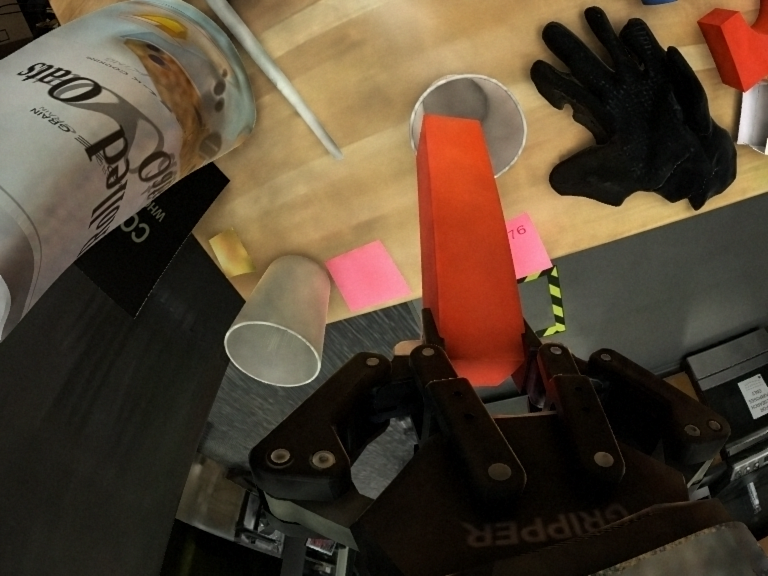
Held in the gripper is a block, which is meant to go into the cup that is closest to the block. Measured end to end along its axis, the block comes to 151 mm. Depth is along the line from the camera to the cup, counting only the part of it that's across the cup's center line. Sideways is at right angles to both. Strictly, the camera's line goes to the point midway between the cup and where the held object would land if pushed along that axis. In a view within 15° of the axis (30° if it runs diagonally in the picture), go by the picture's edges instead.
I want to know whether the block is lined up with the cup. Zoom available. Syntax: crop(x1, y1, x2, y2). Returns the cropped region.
crop(250, 10, 630, 390)
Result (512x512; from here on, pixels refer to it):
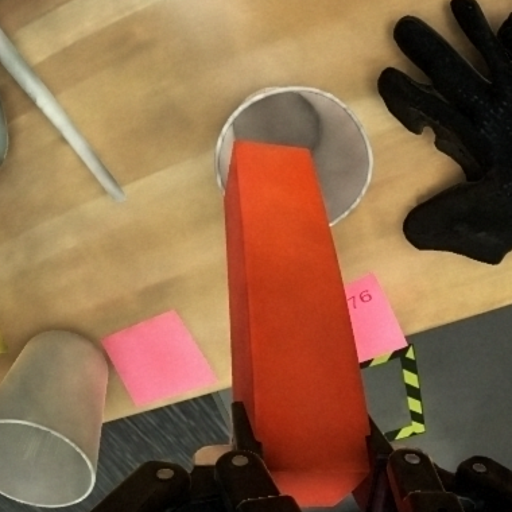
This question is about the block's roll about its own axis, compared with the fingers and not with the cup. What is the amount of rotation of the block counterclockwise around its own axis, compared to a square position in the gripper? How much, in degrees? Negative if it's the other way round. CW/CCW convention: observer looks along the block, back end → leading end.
-5
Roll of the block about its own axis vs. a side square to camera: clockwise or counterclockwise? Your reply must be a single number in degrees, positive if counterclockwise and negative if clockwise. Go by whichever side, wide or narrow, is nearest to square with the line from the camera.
-18
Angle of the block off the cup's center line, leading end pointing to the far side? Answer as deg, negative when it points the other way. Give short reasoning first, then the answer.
If it were straight, the block would be seen about 18° from end-on
It's seen about 38° from end-on
Its back end leans 38 - 18 = 20° to the far side, so its leading end points to the near side
Answer: -20
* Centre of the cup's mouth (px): (295, 165)
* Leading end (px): (264, 174)
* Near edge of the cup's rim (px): (268, 95)
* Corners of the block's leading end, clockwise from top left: (233, 139), (309, 148), (292, 206), (223, 200)
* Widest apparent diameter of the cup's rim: 150 px
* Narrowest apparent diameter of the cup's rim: 140 px
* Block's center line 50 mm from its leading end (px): (275, 248)
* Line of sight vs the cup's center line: 18 degrees
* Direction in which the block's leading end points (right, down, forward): [0.02, -0.87, 0.50]
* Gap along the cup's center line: 8.3 mm
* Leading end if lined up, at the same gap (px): (297, 169)
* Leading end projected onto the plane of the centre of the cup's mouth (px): (263, 169)
